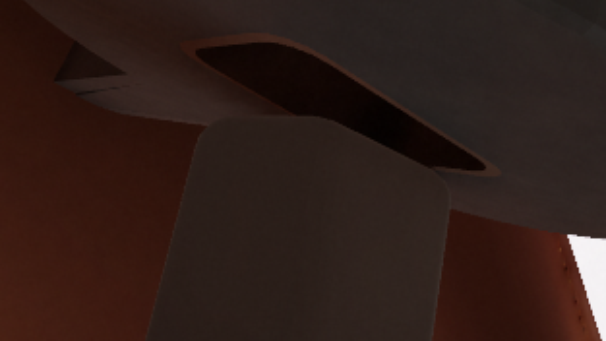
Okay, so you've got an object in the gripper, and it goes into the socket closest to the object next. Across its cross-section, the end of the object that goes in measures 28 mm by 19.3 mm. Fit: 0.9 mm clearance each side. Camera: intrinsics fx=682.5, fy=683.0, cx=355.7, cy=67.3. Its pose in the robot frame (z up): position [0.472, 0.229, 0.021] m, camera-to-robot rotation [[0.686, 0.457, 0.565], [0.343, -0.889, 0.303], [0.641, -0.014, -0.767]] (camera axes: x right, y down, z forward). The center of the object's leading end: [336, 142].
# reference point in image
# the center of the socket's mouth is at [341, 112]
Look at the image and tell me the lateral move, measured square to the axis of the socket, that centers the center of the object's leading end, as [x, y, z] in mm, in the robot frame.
[-4.2, 0.0, 4.4]

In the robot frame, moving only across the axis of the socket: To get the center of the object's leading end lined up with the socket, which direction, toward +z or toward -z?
+z

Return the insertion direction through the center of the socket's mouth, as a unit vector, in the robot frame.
[0.00, 1.00, 0.00]

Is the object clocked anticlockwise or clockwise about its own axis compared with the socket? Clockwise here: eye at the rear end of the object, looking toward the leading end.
Clockwise

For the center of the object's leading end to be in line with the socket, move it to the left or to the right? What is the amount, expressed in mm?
Left, 1 mm

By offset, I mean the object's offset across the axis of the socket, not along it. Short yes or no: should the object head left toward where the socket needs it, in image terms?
Yes

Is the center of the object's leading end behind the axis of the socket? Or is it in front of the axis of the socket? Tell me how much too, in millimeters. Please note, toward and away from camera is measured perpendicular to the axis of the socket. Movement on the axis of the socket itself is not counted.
Behind, 6 mm

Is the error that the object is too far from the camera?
Yes

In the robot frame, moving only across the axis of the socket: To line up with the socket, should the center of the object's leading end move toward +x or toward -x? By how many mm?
-x, 4 mm

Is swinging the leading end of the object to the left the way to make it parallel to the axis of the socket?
No

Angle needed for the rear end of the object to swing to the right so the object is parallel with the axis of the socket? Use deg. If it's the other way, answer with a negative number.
-10
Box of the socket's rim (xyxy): [179, 39, 502, 174]
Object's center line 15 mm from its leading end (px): [310, 278]
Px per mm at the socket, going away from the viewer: 2.2
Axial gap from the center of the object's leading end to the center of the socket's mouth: 2 mm
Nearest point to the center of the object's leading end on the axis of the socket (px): [334, 129]
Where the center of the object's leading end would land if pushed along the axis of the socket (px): [342, 126]
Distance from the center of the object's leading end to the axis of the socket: 6 mm
